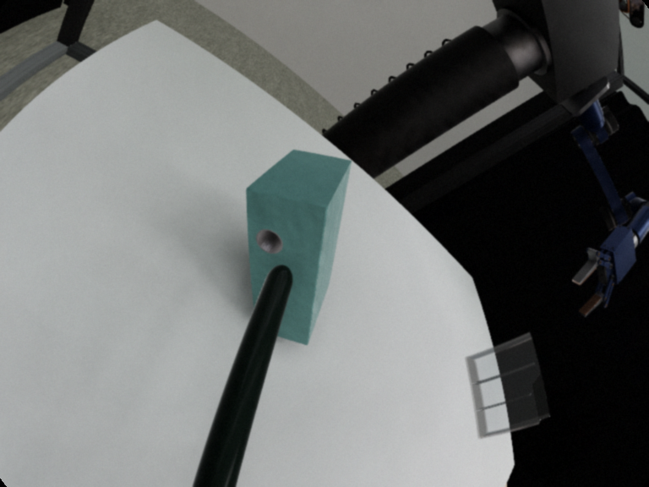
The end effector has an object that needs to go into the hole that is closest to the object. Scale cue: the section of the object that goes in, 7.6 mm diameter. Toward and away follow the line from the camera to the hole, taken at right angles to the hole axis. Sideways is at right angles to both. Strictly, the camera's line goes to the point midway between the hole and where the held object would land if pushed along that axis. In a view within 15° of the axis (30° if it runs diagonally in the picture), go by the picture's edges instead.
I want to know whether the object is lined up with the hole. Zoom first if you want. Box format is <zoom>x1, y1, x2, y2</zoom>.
<zoom>200, 160, 360, 320</zoom>
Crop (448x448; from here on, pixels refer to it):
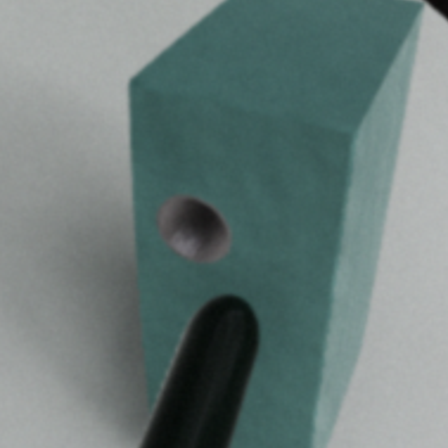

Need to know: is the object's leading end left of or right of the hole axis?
right

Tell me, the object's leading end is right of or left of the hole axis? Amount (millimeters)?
right, 8.2 mm

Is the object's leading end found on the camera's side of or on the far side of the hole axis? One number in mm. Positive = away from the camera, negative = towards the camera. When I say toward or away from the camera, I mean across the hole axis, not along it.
-5.1

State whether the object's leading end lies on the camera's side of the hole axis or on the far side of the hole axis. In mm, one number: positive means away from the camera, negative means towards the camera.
-5.1
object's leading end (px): (235, 302)
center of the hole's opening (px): (193, 230)
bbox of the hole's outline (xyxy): [159, 198, 227, 260]
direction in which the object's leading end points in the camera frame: [0.13, -0.60, 0.79]
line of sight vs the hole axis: 43°
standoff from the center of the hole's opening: 11.3 mm
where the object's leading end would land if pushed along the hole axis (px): (270, 240)
